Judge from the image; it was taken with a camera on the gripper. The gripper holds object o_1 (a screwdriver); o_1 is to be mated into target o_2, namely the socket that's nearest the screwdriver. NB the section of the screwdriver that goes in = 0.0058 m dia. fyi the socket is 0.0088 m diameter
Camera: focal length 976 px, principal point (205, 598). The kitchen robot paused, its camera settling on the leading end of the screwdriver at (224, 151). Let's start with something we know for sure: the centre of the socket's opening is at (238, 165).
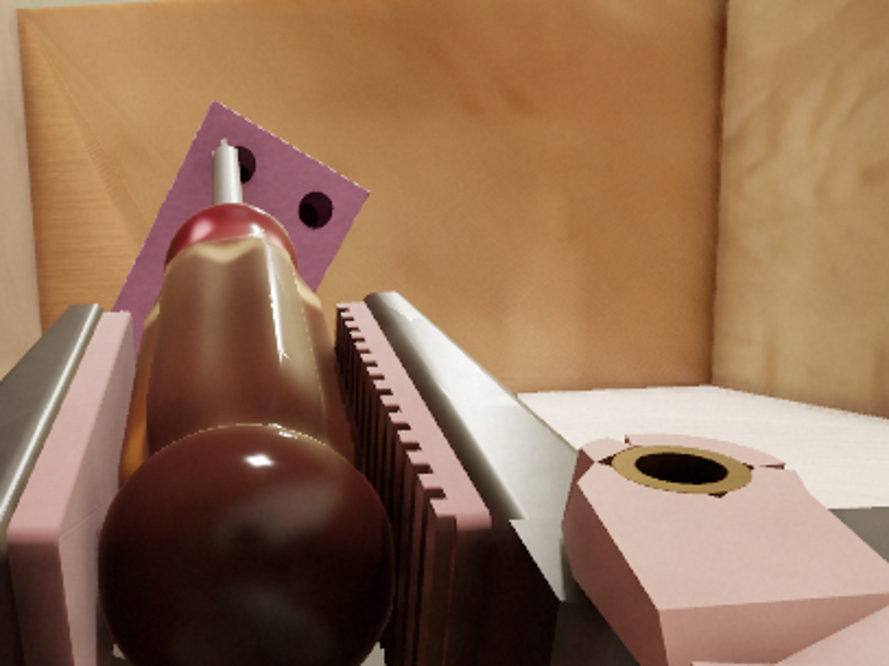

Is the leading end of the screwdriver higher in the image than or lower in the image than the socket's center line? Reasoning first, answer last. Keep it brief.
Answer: Leading end at (224, 151), socket at (238, 165)
Gap along the axis ≈ 14.4 mm
Pushed straight in, it lands at (224, 158)
Its miss has a component of 6.7 px up in the image
Scale that way ≈ 4.33 px/mm
Offset = 6.7 / 4.33 = 1.5 mm
Answer: higher
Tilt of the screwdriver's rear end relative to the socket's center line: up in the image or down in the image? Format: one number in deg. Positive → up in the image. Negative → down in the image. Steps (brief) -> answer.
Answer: Leading end at (224, 151)
50 mm back along its center line: (227, 196)
If it were straight, that would be at (227, 117)
The difference has a component of 77.7 px down in the image
At about 5.7 px/mm, that's 77.7 / 5.7 = 13.6 mm
Its rear end leans asin(13.6 / 50) = 16° that way, so its leading end points up in the image
Answer: -16
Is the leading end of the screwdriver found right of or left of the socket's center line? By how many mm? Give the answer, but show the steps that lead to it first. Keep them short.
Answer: Leading end at (224, 151), socket at (238, 165)
Gap along the axis ≈ 14.4 mm
Pushed straight in, it lands at (224, 158)
Its miss has a component of 14.3 px left
Scale that way ≈ 3.98 px/mm
Offset = 14.3 / 3.98 = 3.6 mm
Answer: 3.6 mm left
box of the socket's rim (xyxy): [221, 145, 255, 184]
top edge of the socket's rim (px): (238, 145)
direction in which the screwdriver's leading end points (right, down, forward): [0.01, -0.56, 0.83]
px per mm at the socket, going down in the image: 4.3
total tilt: 16°
